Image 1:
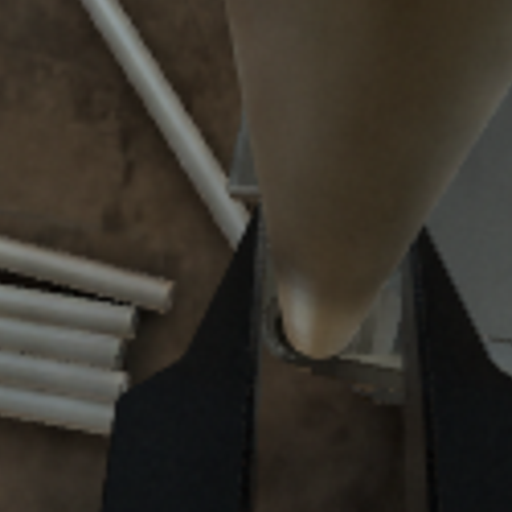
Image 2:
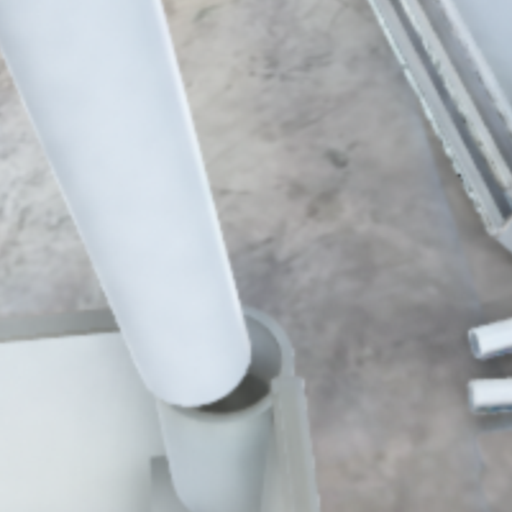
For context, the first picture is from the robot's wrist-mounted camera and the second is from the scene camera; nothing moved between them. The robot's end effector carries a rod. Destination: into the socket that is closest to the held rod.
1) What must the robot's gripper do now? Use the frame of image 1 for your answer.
Tilt the rod's tail end 6° left, pivoting on its leading end. Shift the rod 3.3 mm left. Then push it straight in.
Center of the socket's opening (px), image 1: [304, 319]
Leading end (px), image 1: [319, 320]
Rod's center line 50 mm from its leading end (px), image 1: [324, 297]
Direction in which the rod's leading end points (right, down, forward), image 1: [0.05, 0.14, 0.99]
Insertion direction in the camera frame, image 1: [0.15, 0.15, 0.98]
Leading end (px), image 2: [194, 356]
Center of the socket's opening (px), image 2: [221, 360]
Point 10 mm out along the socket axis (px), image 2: [217, 316]
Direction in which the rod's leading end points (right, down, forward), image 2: [0.15, 0.53, 0.83]
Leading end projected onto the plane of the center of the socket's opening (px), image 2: [196, 365]
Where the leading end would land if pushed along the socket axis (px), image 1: [320, 321]
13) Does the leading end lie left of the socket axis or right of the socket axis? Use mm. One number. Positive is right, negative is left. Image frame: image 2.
-3.3
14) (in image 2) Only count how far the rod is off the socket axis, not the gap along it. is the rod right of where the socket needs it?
no
